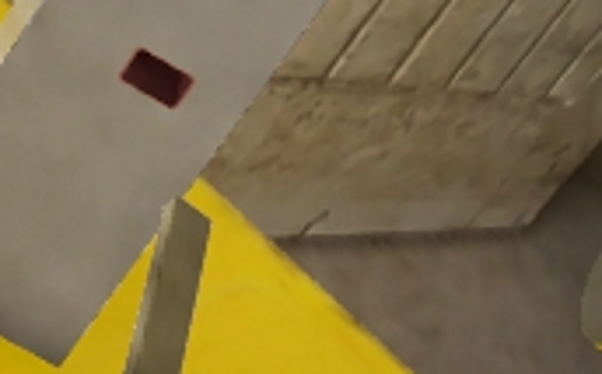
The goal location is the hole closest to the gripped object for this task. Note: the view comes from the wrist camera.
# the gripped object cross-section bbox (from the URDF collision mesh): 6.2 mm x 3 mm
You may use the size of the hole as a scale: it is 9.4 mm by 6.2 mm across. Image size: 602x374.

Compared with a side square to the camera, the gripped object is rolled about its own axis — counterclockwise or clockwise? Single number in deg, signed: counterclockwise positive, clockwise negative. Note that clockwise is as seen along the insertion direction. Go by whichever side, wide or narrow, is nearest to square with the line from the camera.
-29

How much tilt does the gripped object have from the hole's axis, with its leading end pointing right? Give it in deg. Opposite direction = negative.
+1

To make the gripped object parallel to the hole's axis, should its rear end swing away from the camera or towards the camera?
Towards

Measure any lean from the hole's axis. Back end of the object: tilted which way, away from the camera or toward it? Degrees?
Away from the camera, 5°

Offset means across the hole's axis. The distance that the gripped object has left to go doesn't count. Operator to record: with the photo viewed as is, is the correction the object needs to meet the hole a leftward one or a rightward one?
Leftward

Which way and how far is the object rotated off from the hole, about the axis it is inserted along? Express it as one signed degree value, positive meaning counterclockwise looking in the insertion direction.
-9°
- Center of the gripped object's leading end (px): (188, 213)
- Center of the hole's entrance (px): (156, 78)
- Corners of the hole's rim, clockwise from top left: (140, 47), (194, 79), (173, 109), (119, 78)
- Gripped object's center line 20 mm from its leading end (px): (166, 311)
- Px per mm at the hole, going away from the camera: 5.9
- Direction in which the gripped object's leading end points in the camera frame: [0.14, -0.54, 0.83]
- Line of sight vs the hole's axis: 29°
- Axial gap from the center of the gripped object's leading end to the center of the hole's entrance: 34.8 mm
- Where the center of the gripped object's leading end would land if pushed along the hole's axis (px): (214, 87)
